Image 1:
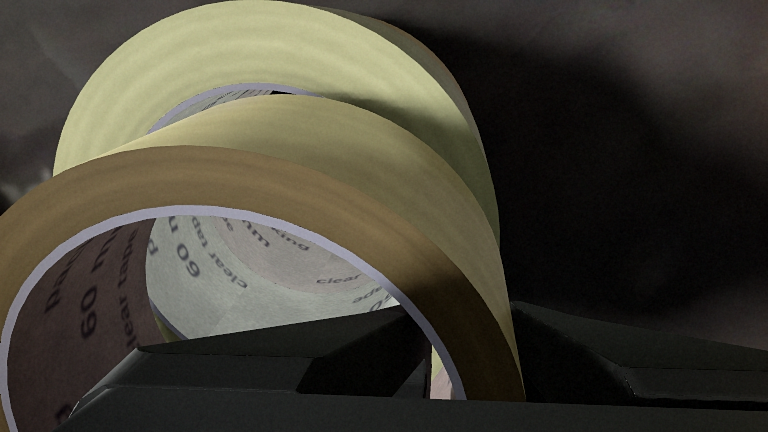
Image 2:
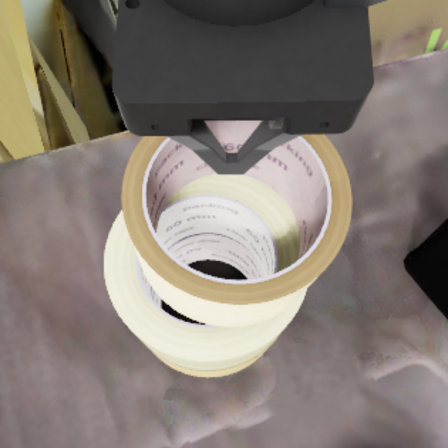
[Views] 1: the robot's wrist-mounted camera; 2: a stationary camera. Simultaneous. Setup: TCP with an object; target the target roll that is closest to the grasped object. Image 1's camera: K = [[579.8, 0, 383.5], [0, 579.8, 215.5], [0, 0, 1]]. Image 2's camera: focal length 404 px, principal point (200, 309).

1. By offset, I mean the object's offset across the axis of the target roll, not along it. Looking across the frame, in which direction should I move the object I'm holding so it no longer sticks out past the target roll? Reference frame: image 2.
To the left.
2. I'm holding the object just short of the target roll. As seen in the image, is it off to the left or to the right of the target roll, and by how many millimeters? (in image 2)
To the right, 11.2 mm
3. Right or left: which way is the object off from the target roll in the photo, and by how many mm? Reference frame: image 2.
Right, 11.2 mm
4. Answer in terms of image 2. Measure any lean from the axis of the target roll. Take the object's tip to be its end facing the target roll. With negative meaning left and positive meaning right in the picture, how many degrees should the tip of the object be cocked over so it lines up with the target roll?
2°
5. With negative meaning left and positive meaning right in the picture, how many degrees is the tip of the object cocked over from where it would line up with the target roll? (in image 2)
-2°
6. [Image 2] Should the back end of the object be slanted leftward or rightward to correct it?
It should be slanted leftward.
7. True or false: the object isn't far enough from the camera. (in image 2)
False
